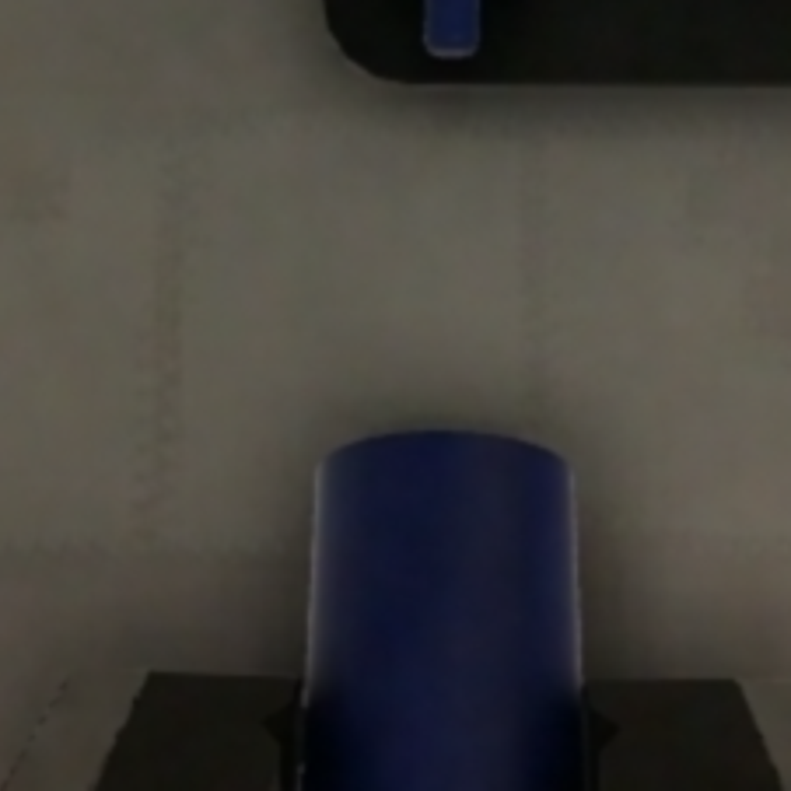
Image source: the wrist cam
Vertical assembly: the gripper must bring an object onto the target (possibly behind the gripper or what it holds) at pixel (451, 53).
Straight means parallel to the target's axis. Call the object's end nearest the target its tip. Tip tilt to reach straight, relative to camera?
22° toward the camera.

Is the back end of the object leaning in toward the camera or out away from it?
toward

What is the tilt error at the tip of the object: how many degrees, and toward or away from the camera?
22° away from the camera
